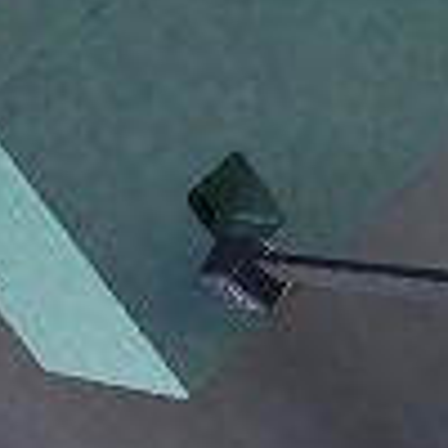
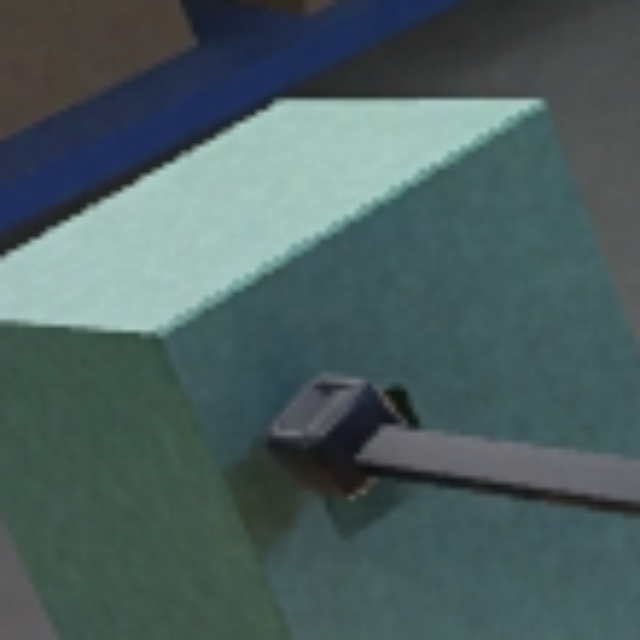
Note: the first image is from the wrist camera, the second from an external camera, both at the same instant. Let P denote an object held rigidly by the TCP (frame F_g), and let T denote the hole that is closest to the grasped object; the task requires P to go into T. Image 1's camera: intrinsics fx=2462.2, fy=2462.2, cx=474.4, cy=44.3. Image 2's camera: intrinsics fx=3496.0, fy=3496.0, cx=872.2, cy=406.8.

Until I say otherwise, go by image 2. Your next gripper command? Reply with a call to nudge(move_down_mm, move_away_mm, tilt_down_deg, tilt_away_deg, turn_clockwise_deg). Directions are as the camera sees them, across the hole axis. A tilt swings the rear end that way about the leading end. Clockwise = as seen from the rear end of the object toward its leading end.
nudge(1.2, 4.5, -1, 1, 16)
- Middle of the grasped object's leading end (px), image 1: (229, 270)
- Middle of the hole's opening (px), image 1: (236, 208)
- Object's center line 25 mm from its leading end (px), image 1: (410, 292)
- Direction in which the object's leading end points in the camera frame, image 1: [-0.56, 0.02, 0.83]
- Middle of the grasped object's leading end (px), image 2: (306, 431)
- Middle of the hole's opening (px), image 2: (371, 461)
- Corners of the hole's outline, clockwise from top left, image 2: (298, 445), (401, 380), (441, 477), (341, 544)
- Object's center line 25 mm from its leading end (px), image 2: (606, 473)
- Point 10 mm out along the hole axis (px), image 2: (486, 475)
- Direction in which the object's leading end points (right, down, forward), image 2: [-0.67, -0.07, 0.74]
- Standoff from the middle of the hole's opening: 0 mm
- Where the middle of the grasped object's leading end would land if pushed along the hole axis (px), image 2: (302, 430)
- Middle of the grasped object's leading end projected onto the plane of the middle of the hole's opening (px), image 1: (226, 270)
